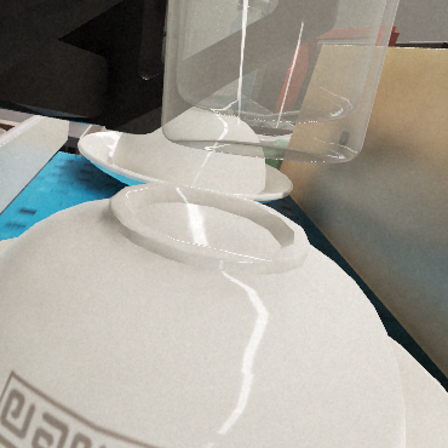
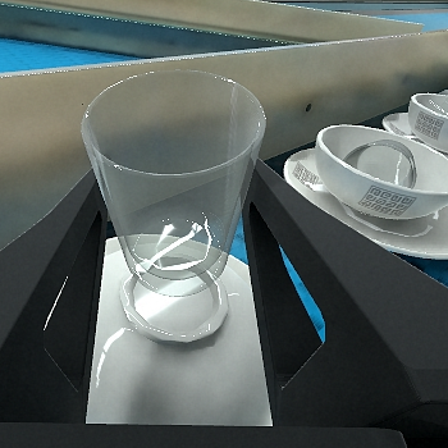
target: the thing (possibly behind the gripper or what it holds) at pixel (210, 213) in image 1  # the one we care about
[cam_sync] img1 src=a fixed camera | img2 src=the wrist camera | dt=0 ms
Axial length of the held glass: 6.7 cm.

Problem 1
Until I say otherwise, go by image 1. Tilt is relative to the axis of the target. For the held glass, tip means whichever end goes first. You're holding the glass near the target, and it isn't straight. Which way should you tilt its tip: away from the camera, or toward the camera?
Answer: away
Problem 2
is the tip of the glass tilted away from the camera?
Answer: no
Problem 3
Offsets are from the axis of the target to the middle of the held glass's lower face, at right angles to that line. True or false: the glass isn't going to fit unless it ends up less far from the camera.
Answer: False
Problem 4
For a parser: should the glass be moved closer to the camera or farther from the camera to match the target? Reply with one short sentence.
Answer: It should be moved farther from the camera.
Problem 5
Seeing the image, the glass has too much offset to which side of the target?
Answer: The right
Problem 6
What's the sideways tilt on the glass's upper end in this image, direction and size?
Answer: Left, 6.1°
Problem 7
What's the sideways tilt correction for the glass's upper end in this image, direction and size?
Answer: Right, 6.1°
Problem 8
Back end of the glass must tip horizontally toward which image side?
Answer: Right
